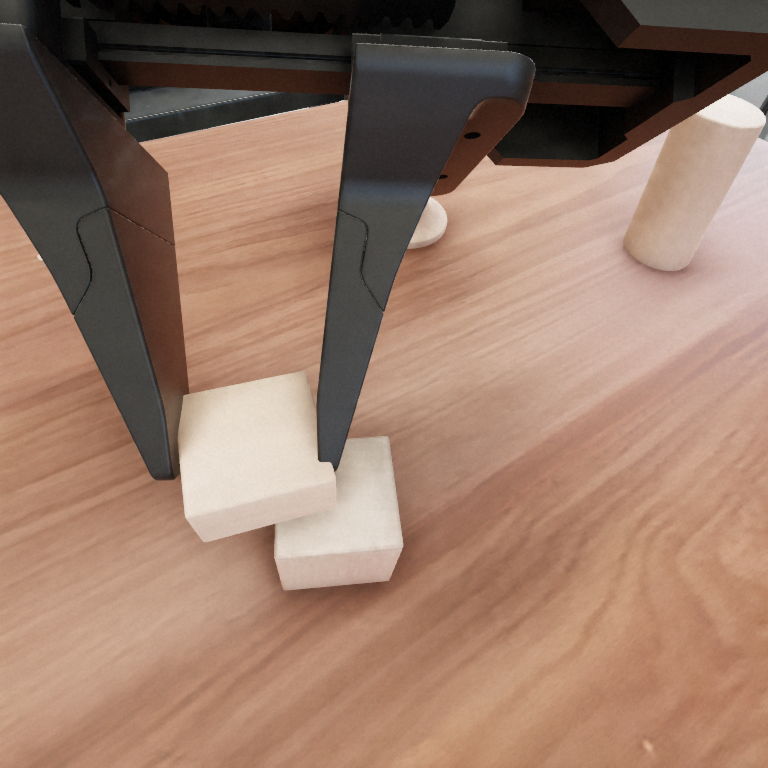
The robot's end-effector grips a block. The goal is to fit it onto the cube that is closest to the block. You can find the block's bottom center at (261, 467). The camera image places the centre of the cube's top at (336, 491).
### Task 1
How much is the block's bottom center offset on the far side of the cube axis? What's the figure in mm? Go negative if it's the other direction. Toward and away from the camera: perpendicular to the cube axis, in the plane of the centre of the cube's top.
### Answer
7.3
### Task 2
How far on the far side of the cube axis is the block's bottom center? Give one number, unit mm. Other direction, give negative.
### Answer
7.3
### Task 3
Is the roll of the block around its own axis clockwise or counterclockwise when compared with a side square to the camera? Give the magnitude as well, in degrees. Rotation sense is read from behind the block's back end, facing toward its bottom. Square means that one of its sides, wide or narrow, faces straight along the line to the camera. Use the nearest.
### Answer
4° clockwise
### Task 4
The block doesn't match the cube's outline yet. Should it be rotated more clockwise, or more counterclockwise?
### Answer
It should be rotated more clockwise.
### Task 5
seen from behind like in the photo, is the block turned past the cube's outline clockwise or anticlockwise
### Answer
anticlockwise
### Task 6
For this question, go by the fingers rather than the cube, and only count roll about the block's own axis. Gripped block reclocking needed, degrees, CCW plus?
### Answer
-13°
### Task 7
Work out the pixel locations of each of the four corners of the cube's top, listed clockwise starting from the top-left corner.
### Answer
(276, 440), (389, 434), (404, 547), (273, 558)
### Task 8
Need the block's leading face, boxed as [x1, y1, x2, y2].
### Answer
[190, 404, 337, 544]
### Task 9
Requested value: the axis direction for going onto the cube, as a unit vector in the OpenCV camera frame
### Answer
[-0.08, 0.59, 0.80]
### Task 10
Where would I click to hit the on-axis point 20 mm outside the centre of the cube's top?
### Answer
(337, 450)
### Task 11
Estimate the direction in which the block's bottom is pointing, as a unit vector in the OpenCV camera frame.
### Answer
[-0.08, 0.58, 0.81]
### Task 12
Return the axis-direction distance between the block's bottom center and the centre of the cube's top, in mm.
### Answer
3.8
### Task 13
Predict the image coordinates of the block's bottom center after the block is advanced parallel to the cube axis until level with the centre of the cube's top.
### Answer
(262, 475)
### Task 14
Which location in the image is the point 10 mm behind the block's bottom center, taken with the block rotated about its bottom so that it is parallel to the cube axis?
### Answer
(255, 447)
